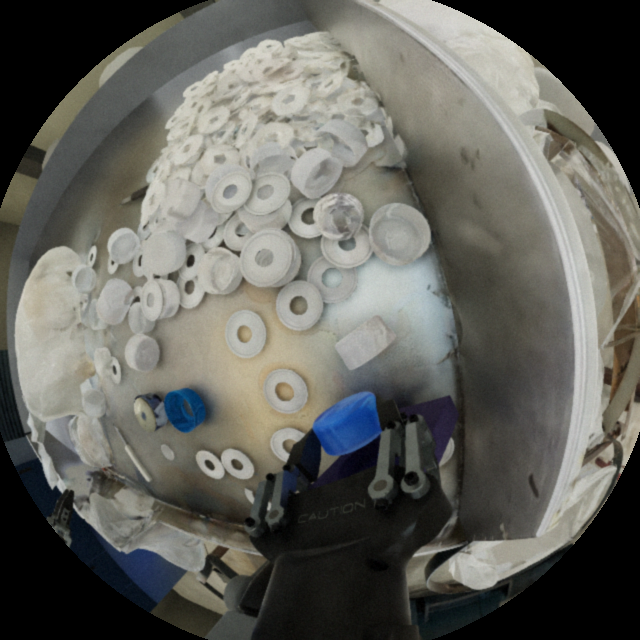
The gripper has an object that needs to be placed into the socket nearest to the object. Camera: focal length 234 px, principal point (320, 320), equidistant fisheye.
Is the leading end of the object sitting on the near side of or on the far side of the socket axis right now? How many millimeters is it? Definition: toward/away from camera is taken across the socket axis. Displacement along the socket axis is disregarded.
Far side, 19 mm
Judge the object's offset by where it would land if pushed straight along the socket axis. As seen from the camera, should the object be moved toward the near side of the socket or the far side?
near
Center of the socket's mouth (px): (371, 460)
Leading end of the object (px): (356, 433)
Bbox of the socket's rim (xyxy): [337, 435, 408, 488]
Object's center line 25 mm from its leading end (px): (341, 408)
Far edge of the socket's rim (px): (362, 446)
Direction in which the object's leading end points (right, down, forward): [0.50, 0.86, -0.11]
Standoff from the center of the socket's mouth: 19 mm
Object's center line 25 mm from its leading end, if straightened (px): (340, 409)
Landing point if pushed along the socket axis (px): (367, 450)
